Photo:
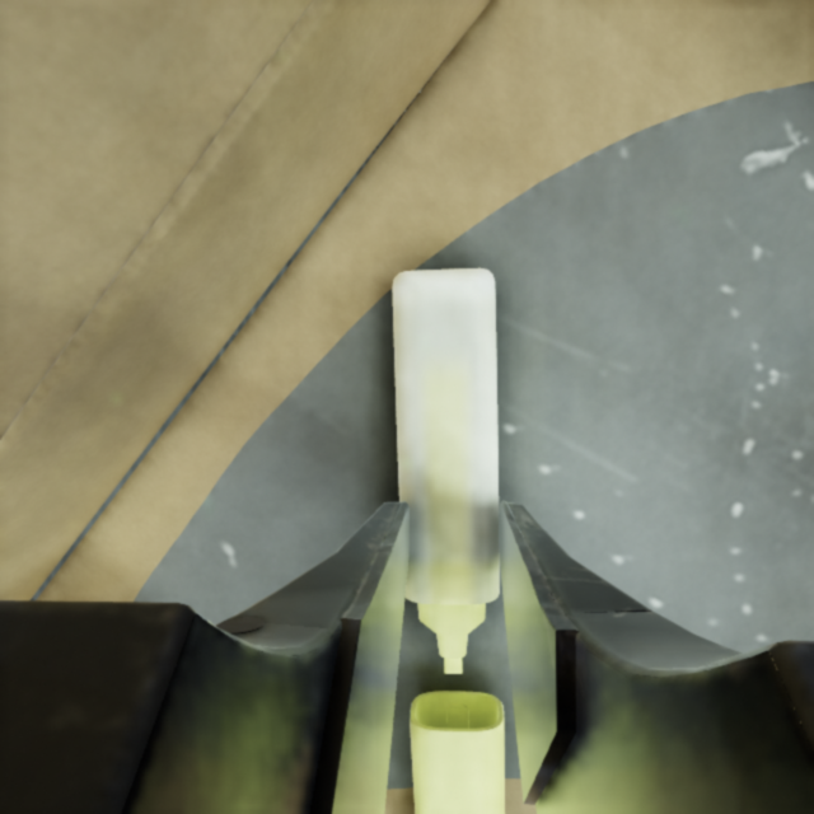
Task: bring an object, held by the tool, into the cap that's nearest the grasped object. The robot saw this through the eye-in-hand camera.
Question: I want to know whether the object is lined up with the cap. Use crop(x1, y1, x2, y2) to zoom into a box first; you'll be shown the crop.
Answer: crop(320, 490, 590, 760)
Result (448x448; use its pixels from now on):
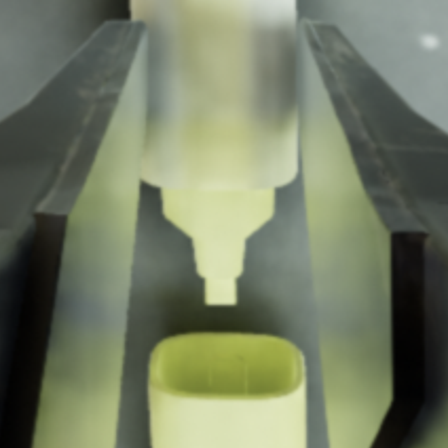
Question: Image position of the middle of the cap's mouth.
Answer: (226, 364)
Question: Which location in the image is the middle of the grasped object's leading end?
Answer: (220, 302)
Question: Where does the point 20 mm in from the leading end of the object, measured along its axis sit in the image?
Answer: (217, 182)
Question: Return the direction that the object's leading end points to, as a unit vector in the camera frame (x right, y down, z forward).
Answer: [0.04, 0.98, 0.20]
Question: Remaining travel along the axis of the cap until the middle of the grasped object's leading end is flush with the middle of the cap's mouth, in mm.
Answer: 9.4 mm
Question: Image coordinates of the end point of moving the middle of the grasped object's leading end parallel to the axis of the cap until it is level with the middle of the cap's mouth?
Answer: (222, 357)
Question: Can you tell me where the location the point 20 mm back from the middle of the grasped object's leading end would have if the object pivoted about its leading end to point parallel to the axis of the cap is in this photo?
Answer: (216, 181)
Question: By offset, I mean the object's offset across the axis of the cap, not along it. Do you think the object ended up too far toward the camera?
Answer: No
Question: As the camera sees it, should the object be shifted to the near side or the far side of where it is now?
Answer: the near side
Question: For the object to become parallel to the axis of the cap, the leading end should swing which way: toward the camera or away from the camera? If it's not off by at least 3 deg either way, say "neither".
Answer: neither
